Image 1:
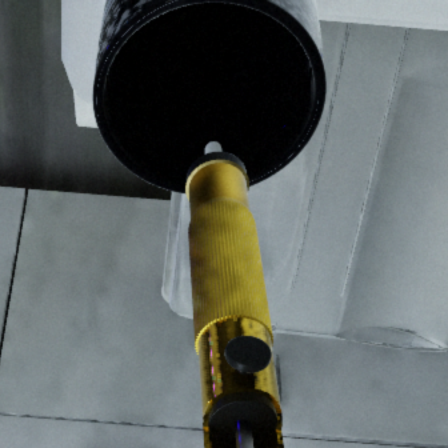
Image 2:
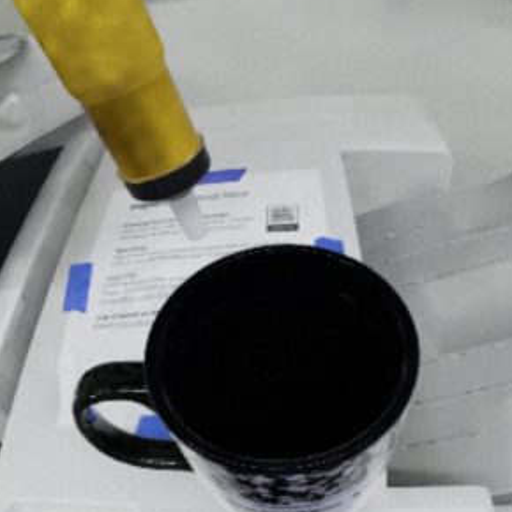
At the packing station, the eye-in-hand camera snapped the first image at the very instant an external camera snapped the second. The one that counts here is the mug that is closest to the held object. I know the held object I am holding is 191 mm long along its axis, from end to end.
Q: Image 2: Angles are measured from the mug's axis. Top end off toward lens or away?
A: away
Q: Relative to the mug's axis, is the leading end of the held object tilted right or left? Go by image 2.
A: right
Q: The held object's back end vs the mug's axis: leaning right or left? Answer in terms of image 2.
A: left
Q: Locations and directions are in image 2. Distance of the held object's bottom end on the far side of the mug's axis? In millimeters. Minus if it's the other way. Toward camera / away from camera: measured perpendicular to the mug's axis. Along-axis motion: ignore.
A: +3
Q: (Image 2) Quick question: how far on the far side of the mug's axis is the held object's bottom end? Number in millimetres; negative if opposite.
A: +3
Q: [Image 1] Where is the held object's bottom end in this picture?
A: (213, 148)
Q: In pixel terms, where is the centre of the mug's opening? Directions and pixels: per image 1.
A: (207, 106)
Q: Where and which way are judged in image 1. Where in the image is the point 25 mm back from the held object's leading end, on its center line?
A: (217, 190)
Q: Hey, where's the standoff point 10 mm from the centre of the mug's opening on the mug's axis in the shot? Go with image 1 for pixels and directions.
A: (206, 123)
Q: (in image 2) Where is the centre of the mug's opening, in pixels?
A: (279, 338)
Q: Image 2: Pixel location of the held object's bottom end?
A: (198, 234)
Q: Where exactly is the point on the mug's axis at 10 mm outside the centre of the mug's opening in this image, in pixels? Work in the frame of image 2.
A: (276, 318)
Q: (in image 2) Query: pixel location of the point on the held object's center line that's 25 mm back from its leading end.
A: (157, 149)
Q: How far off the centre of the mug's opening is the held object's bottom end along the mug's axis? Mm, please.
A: 44 mm
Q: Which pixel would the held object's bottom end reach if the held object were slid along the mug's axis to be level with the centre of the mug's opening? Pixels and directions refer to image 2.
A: (229, 340)
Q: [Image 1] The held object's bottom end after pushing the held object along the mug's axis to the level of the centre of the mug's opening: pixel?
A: (213, 69)
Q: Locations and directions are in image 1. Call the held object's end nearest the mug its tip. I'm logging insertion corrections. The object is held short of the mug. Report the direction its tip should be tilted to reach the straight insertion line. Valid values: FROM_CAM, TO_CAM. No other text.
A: TO_CAM
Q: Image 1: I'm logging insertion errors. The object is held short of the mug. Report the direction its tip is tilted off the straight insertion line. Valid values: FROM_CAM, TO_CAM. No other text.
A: FROM_CAM
